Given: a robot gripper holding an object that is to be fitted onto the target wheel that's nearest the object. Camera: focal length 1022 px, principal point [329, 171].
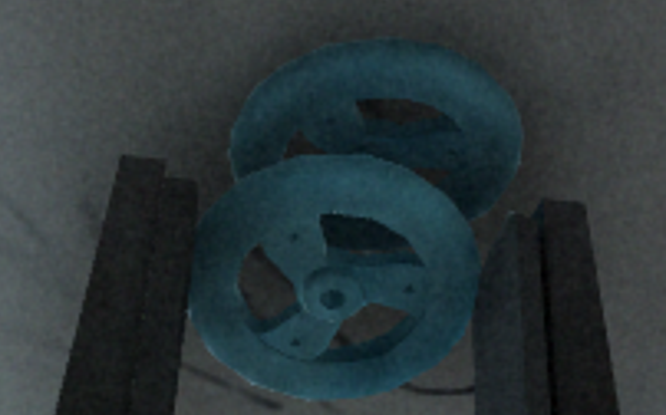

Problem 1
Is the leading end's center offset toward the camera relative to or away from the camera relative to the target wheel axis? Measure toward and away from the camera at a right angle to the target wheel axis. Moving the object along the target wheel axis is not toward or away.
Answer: away
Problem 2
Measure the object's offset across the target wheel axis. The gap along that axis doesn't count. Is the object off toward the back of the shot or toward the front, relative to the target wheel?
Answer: Toward the back
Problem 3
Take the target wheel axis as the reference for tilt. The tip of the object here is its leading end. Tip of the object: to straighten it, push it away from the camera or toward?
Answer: Toward
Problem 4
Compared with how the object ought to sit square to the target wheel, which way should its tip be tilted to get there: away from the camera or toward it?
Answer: Toward it
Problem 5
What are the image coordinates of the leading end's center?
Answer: [331, 269]
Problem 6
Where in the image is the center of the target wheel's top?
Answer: [378, 172]
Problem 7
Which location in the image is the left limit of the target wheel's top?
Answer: [233, 181]
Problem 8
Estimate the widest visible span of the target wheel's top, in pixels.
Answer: 287 px
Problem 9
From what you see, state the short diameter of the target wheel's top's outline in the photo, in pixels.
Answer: 191 px
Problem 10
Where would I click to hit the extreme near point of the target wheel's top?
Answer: [374, 65]
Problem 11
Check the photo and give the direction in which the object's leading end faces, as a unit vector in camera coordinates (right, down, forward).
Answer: [-0.03, -0.53, 0.85]
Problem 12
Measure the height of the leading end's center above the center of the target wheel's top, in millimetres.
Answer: 6.6 mm
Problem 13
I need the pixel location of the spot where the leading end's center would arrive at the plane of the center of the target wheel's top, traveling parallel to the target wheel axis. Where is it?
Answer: [329, 220]
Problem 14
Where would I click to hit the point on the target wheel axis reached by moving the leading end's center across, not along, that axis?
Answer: [382, 222]
